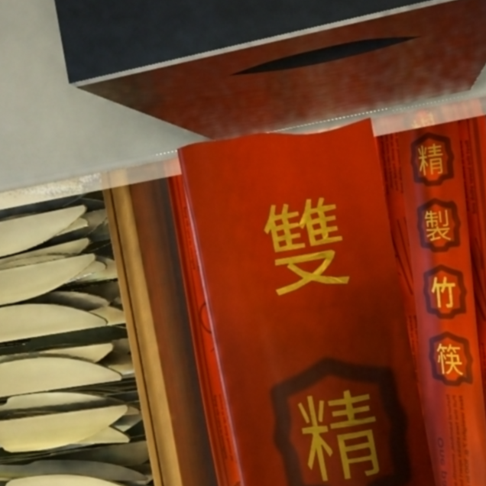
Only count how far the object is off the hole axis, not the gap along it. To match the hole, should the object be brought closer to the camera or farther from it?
Farther
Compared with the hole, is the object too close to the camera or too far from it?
Too close
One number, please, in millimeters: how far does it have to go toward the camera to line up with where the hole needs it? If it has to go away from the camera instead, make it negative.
-9.9 mm
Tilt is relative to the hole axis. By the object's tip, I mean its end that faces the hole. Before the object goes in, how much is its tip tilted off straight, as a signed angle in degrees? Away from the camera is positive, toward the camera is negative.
-4°
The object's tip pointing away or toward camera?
toward
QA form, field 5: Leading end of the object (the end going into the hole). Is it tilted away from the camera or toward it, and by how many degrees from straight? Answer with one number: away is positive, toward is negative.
-4°
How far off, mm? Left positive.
9.4 mm
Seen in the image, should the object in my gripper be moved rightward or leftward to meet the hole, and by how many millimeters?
Rightward, 9.4 mm
